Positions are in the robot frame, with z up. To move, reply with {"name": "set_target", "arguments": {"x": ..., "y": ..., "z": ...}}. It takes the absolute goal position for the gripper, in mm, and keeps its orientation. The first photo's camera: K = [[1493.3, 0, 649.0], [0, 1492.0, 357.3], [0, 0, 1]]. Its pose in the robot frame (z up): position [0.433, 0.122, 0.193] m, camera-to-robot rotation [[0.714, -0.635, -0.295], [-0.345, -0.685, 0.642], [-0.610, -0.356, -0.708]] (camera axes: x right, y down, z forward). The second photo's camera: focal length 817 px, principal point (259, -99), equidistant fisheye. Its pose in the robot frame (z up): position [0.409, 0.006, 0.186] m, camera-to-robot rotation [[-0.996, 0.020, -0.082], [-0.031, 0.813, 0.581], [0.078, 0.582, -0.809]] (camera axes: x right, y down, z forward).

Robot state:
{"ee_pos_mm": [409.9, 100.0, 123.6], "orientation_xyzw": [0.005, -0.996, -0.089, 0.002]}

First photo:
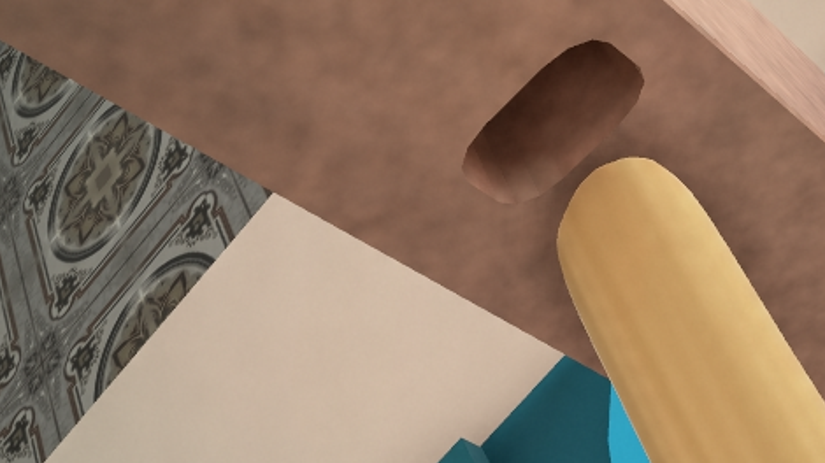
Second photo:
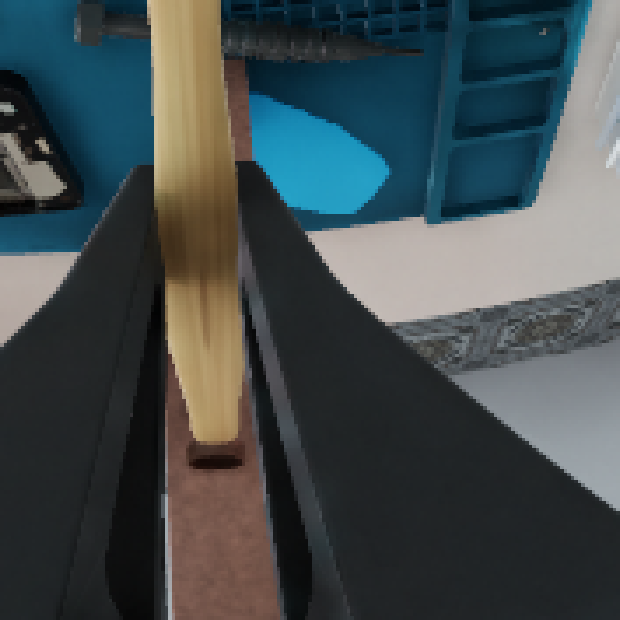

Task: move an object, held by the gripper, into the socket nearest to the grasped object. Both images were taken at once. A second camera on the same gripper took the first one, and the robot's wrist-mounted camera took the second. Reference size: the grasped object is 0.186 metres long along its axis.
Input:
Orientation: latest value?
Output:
[0.005, -0.996, -0.089, 0.002]

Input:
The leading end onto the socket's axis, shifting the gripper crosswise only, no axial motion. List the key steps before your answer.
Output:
Now at [409.9, 100.0, 123.6]
Move by [0.2, 0.0, 2.9]
x: 409.9 + 0.2 = 410.1
y: 100.0 + 0.0 = 100.0
z: 123.6 + 2.9 = 126.5
Answer: {"name": "set_target", "arguments": {"x": 410.1, "y": 100.0, "z": 126.5}}
